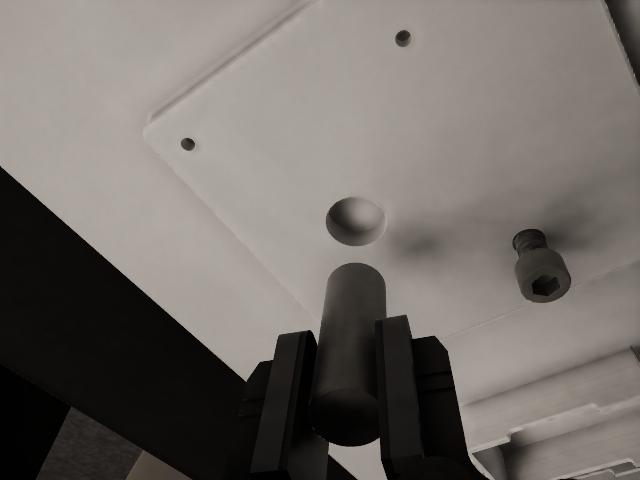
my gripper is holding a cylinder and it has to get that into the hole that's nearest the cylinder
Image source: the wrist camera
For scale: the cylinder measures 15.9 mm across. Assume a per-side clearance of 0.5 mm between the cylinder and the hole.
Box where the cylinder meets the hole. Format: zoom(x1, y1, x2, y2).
zoom(220, 100, 600, 480)
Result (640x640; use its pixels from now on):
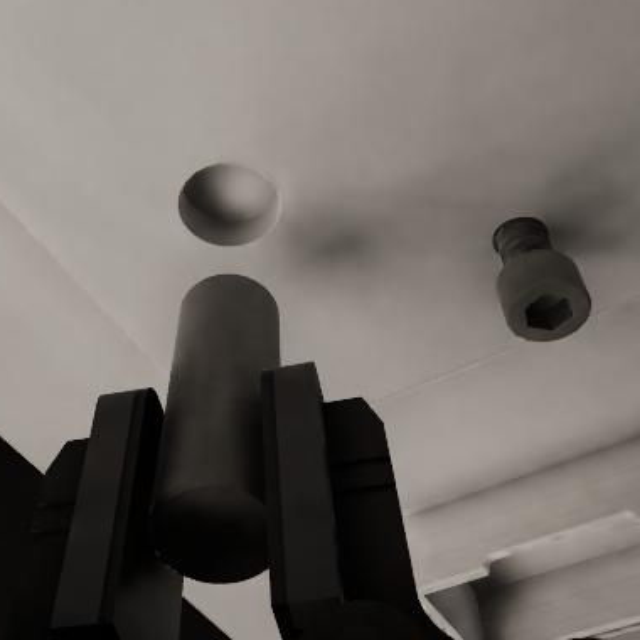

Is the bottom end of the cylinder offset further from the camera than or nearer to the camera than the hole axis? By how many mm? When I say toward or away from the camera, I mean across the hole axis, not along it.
Further, 9.1 mm

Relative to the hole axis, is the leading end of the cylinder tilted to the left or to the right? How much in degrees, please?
Right, 1°

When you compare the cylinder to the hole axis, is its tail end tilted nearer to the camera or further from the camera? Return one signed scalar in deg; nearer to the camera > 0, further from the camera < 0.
11

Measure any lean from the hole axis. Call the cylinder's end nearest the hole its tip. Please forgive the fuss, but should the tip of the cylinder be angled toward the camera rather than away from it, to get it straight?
Yes

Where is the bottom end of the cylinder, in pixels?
(229, 315)

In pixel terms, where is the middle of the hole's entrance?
(229, 206)

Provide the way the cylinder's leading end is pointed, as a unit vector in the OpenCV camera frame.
[0.09, -0.44, 0.89]

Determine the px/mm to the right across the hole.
5.9

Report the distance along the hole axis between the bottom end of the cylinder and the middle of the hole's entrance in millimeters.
17.5 mm

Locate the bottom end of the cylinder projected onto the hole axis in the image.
(227, 271)

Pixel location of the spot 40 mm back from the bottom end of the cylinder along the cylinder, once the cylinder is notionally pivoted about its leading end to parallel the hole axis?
(224, 525)

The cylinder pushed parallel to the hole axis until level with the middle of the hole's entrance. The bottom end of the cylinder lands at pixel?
(230, 248)

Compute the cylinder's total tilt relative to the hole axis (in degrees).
11°
